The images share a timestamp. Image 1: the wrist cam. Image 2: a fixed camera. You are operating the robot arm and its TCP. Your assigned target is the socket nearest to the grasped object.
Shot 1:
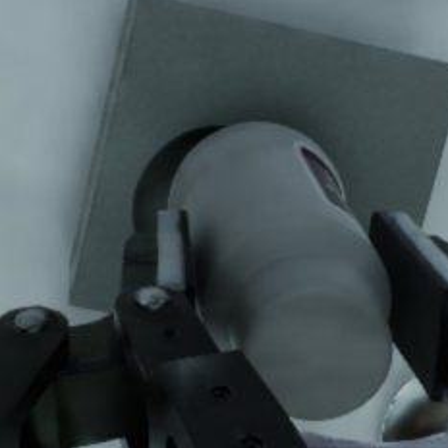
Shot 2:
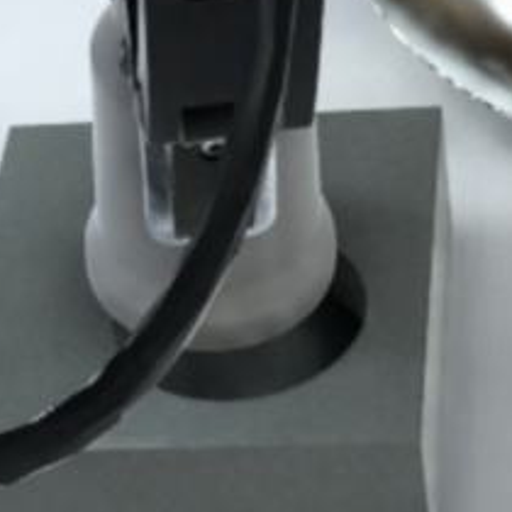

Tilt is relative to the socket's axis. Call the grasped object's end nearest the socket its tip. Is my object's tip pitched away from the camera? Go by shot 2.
Yes.

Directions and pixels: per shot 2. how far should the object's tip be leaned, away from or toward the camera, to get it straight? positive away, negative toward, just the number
-6°

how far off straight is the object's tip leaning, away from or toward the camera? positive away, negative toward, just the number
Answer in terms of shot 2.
+6°

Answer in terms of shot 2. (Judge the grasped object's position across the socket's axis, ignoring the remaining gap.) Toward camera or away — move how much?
9 mm toward the camera.

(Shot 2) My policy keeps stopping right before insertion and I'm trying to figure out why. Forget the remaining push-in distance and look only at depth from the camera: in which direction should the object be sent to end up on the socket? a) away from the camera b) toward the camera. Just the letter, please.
b

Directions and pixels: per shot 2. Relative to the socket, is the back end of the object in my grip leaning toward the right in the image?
Yes

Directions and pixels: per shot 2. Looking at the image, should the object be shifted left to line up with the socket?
No

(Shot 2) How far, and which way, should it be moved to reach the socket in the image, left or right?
3 mm right
